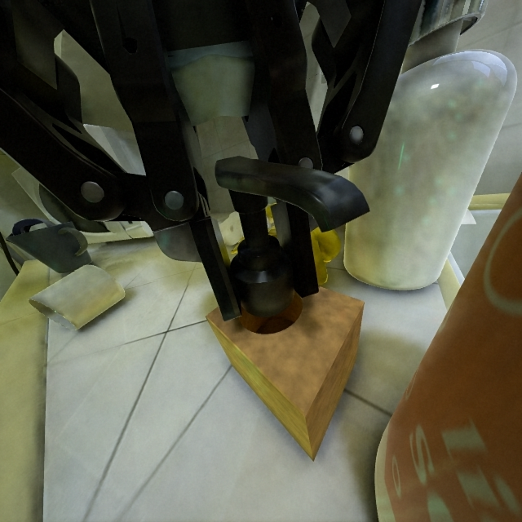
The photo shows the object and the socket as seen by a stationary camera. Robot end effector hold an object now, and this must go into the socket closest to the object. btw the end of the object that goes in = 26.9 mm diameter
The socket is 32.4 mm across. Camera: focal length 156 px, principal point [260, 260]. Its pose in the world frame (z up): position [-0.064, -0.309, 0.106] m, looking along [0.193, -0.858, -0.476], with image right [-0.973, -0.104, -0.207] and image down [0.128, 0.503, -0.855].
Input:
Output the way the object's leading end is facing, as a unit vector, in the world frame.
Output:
[0.06, -0.15, -0.99]
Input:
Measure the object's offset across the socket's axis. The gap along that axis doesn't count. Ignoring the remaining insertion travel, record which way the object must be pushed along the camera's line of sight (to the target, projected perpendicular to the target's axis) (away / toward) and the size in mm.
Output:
Toward, 2.0 mm
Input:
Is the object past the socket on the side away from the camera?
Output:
Yes
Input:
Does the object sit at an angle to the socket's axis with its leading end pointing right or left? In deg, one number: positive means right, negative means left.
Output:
-1.2
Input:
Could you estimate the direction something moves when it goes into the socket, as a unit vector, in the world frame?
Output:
[0.00, 0.00, -1.00]
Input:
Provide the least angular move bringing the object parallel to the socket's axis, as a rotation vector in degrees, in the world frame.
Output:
[9, 3, 0]
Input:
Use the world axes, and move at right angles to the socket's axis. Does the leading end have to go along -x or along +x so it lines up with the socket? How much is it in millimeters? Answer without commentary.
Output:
-x, 0.4 mm
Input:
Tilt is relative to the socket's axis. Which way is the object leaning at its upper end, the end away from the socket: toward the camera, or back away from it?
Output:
Toward the camera
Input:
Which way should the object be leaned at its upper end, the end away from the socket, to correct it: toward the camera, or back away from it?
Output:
Back away from it
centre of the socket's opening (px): [269, 304]
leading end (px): [266, 293]
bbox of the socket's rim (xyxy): [237, 284, 302, 334]
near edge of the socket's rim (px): [276, 332]
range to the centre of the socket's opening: 8.1 cm
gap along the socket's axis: 5.9 mm
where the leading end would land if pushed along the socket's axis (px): [268, 302]
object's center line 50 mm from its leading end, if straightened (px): [238, 182]
